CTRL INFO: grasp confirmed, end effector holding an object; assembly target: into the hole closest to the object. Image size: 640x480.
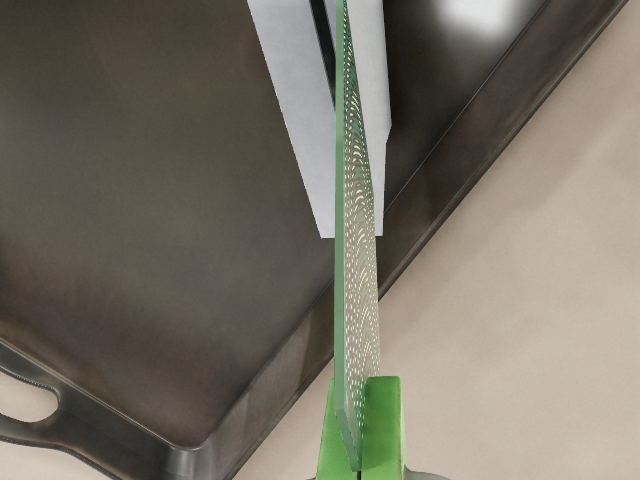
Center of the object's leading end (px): x=357, y=97
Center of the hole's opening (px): x=335, y=85
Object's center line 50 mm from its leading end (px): x=360, y=226
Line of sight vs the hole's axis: 43°
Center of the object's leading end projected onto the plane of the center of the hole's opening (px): x=358, y=85
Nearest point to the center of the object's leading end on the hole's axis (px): x=334, y=97
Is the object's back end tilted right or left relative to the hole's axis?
Right
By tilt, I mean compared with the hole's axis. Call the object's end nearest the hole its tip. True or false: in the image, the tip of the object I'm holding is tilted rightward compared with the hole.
False
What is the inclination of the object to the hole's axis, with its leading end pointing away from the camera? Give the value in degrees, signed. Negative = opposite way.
5
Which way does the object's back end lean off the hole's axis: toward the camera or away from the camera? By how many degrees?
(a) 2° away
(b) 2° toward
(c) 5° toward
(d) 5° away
c
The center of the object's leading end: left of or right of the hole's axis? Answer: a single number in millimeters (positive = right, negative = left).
7
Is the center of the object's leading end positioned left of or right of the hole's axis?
Right
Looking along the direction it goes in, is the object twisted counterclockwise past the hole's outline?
No.
